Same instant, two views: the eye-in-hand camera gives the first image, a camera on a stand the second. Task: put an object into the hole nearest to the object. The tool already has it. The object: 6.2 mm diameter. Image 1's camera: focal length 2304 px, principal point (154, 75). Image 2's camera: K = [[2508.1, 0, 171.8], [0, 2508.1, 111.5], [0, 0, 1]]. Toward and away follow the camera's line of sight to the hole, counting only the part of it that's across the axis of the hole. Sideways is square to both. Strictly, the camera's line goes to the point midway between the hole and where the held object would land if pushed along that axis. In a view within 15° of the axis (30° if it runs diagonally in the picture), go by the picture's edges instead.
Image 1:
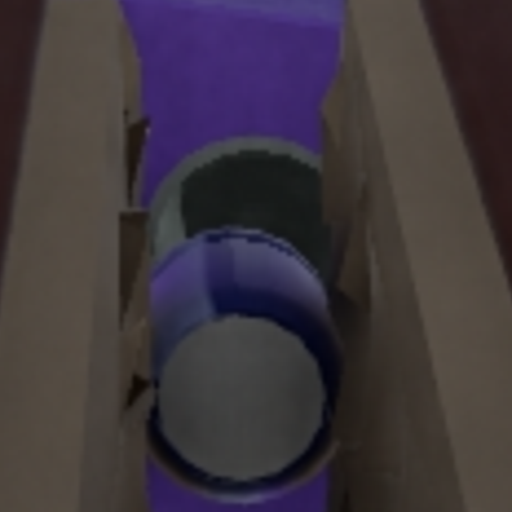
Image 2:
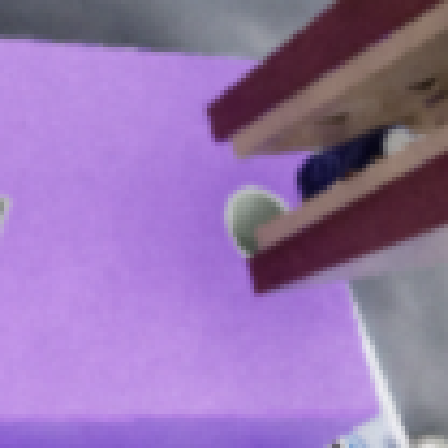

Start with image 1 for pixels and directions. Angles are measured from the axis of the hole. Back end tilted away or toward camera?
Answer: toward

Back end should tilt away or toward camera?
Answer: away

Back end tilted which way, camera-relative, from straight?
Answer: Toward the camera.

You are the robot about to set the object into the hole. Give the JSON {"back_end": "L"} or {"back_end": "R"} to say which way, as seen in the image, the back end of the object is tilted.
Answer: {"back_end": "R"}

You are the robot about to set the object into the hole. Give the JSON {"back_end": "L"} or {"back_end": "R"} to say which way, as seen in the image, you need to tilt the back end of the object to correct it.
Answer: {"back_end": "L"}
